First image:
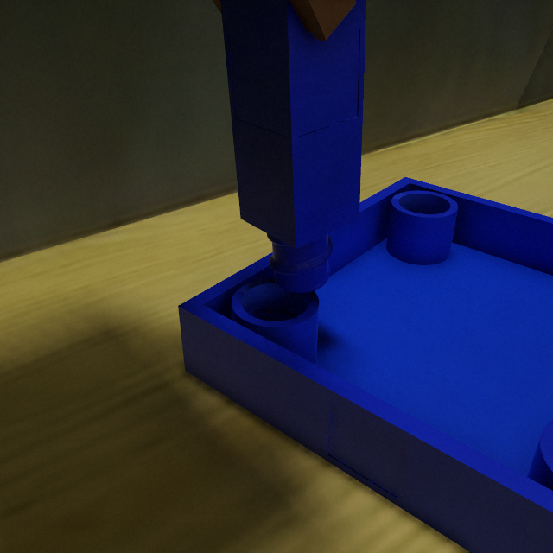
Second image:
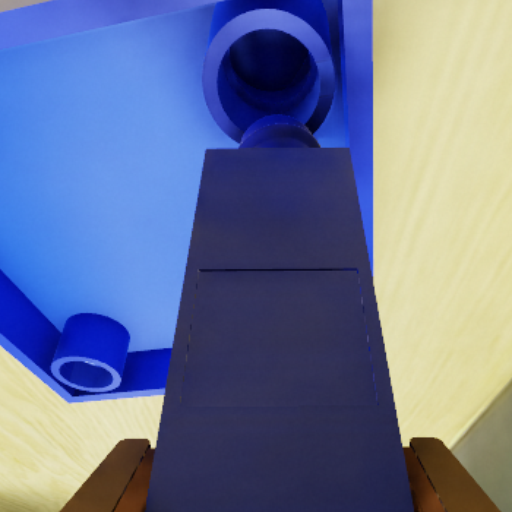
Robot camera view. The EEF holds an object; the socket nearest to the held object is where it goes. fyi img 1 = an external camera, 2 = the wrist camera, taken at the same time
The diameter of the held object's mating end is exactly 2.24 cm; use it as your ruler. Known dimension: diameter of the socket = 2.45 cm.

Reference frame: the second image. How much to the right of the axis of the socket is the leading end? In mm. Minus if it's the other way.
3
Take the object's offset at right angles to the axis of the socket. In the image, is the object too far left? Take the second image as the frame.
No
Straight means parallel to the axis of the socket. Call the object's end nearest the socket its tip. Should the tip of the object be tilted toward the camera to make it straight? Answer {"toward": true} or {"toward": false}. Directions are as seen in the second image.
{"toward": true}
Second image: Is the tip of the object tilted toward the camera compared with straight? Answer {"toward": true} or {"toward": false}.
{"toward": false}
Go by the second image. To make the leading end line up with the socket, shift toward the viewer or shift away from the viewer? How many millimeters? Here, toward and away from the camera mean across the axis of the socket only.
toward, 14 mm
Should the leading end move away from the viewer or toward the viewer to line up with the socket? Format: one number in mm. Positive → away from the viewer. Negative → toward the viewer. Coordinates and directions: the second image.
-14
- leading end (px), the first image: (301, 278)
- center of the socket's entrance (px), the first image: (275, 301)
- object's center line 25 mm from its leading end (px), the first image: (299, 218)
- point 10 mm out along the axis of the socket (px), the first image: (275, 277)
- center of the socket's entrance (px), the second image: (268, 89)
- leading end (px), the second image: (277, 153)
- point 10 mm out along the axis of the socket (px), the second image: (267, 111)
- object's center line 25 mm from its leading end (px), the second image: (277, 211)
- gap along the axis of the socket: 3 mm
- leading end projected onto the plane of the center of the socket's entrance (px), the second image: (277, 147)
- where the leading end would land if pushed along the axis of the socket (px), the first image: (301, 285)
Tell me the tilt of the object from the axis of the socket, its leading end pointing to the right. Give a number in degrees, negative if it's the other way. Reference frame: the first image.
3
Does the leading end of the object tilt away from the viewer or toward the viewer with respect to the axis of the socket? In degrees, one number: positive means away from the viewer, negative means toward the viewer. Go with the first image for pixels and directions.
2
